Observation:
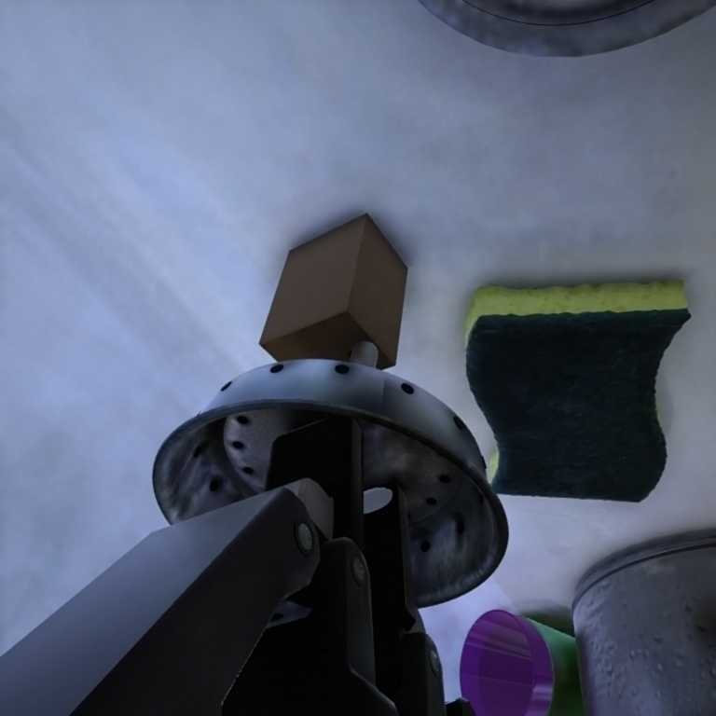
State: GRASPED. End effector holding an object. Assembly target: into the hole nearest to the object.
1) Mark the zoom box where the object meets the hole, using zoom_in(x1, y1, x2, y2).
zoom_in(290, 310, 450, 470)
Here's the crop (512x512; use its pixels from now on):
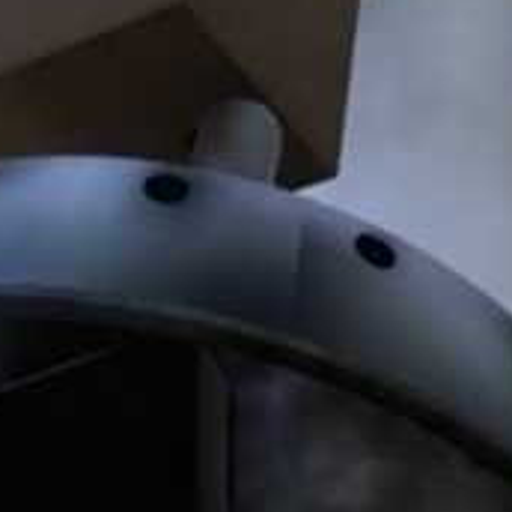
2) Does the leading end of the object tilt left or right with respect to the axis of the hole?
Right
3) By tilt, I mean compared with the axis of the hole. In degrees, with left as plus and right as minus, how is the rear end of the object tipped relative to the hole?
+2°
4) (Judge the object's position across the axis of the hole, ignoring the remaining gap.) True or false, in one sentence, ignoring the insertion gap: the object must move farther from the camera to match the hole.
True, it must move farther from the camera.
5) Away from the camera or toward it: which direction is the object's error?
Toward the camera.
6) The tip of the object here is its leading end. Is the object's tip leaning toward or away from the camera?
It's leaning away from the camera.
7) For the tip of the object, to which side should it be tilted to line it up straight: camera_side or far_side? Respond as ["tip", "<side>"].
["tip", "camera_side"]
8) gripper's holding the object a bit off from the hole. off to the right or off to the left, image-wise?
to the right
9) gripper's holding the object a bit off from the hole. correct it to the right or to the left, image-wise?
to the left
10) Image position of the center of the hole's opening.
(225, 154)
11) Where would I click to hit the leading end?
(242, 124)
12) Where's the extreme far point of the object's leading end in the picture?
(237, 153)
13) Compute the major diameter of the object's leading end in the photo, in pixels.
82 px
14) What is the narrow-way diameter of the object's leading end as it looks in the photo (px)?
61 px
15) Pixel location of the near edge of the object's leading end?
(248, 93)
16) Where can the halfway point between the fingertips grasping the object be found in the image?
(160, 501)
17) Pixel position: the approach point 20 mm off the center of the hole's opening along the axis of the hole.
(196, 316)
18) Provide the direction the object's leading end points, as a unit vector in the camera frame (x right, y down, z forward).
[0.16, -0.67, 0.73]
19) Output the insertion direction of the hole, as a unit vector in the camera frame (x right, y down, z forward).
[0.13, -0.74, 0.66]
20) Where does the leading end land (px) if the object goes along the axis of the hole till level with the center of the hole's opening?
(246, 99)
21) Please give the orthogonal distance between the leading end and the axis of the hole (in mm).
8.5 mm
